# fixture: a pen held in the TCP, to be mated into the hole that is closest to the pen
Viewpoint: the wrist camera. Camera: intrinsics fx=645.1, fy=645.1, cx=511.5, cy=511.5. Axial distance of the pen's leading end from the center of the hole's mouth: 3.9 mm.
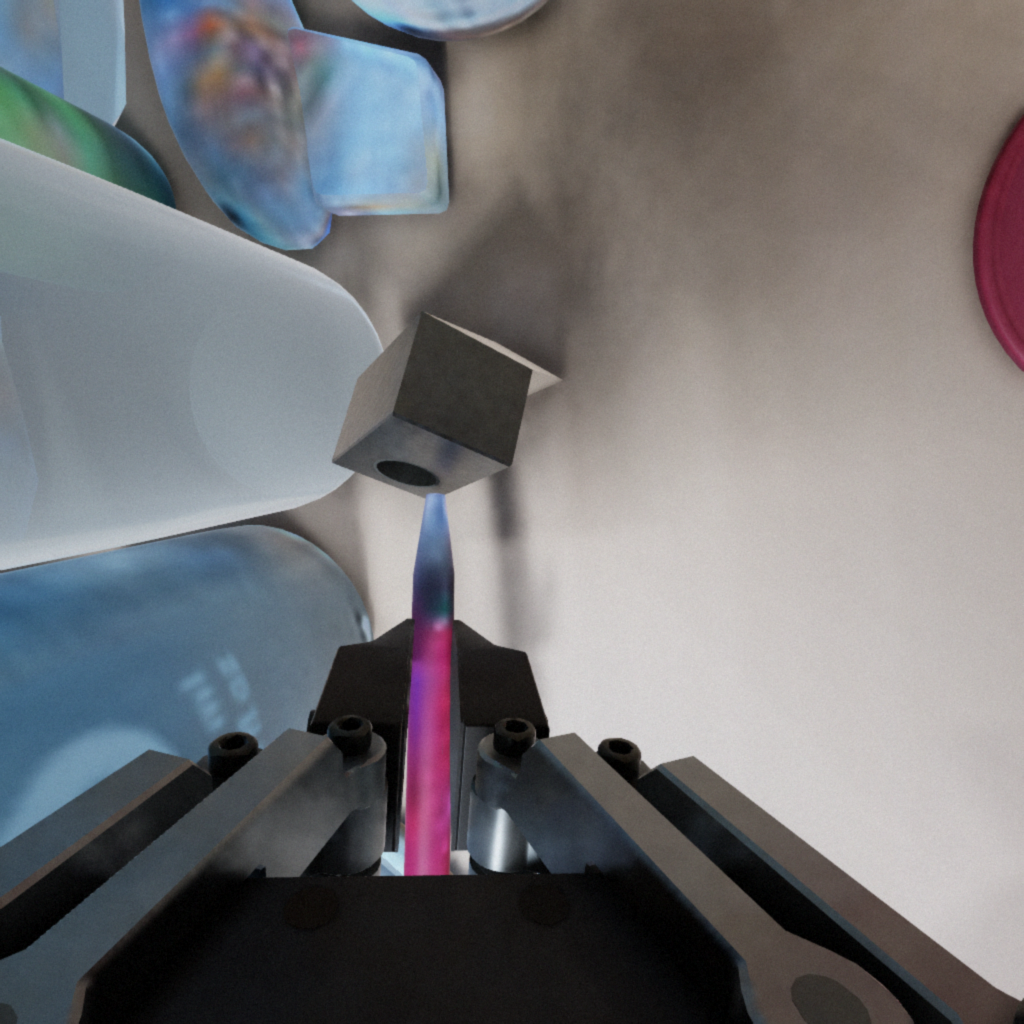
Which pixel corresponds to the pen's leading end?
[435, 494]
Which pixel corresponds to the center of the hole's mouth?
[406, 473]
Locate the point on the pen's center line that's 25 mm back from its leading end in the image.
[433, 602]
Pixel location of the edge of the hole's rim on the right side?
[436, 481]
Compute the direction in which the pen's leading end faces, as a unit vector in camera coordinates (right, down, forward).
[0.01, -0.99, 0.12]
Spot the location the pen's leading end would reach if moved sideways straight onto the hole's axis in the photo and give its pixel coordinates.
[402, 488]
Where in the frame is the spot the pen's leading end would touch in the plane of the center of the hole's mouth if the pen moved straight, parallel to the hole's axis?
[439, 479]
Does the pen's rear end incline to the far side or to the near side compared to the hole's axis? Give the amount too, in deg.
9 degrees to the far side
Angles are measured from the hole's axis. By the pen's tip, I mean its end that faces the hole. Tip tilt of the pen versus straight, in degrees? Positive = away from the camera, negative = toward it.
-9°
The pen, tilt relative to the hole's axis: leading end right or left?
Left
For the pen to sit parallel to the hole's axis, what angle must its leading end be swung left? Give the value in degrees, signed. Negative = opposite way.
-13
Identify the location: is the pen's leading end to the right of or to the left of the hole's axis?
Right
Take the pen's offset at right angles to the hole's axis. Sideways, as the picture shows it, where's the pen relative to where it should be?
Too far right
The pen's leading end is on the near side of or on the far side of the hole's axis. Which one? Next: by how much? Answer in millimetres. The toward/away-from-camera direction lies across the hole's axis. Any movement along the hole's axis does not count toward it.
2.1 mm to the near side
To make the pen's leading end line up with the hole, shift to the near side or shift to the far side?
Far side
